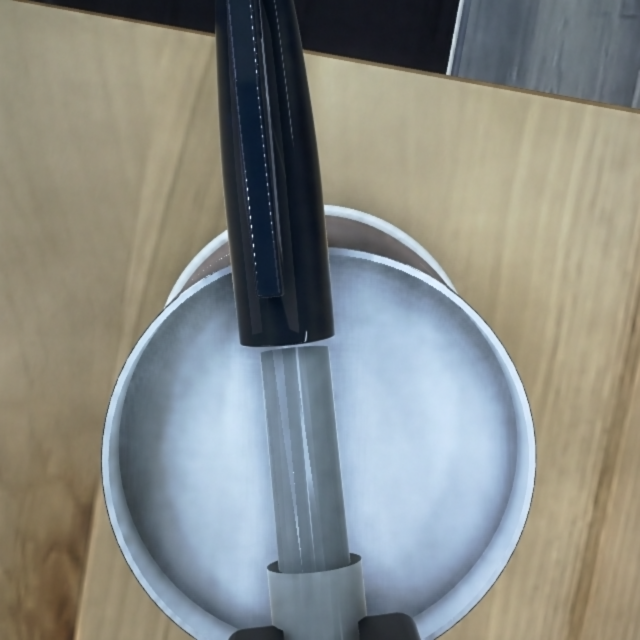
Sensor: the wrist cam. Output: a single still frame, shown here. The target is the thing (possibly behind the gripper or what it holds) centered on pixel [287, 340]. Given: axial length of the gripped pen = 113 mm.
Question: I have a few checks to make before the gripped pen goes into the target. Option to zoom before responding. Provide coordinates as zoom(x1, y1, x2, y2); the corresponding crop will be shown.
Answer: zoom(170, 280, 480, 590)
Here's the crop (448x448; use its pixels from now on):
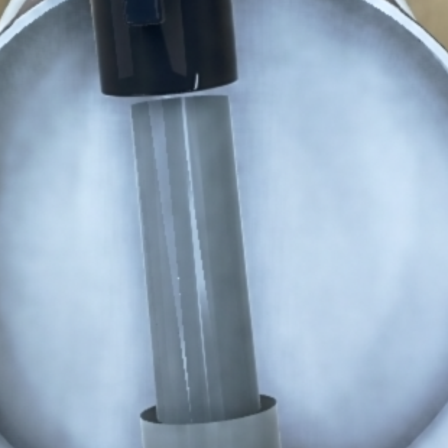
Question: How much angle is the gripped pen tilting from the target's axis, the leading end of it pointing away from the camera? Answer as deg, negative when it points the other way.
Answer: 11
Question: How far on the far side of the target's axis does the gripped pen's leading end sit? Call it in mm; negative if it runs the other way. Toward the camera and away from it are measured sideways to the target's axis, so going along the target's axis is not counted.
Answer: 0
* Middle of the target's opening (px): x=170, y=87
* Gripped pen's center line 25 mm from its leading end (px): x=206, y=388
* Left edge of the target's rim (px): x=112, y=93
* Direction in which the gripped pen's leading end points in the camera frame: [-0.10, -0.99, 0.12]
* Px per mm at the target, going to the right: 11.2
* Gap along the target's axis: 1 mm
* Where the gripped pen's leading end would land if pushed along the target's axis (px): x=178, y=86
